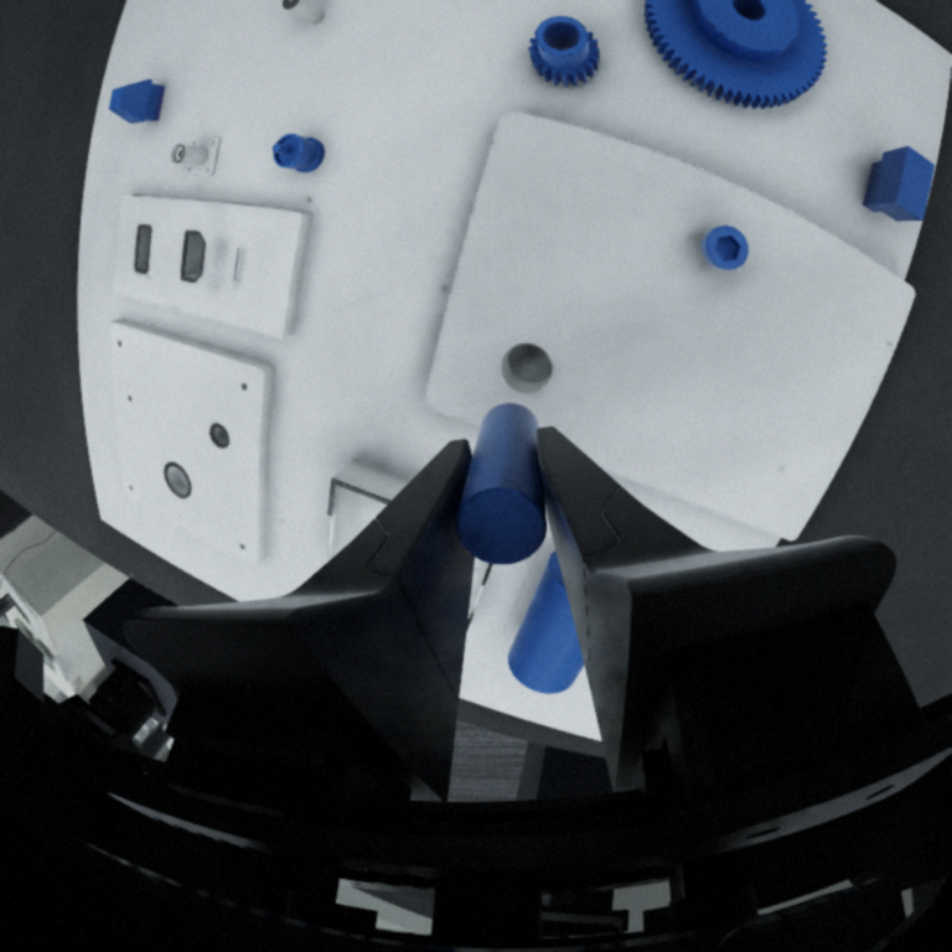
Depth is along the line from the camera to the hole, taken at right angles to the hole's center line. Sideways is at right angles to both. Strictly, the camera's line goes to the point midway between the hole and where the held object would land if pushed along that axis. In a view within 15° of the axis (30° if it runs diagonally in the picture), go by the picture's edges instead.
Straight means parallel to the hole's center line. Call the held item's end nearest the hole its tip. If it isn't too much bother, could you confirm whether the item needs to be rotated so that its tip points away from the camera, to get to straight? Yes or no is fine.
No

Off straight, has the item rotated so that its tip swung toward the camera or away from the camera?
Away from the camera

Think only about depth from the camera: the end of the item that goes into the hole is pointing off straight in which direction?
Away from the camera

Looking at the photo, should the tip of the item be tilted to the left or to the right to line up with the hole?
To the right.

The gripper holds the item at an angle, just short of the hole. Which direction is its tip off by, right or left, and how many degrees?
Left, 8 degrees

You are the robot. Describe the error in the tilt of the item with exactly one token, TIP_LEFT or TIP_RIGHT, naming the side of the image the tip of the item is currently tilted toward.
TIP_LEFT

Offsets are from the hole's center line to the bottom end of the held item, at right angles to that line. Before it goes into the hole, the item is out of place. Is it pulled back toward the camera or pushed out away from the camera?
Pushed out
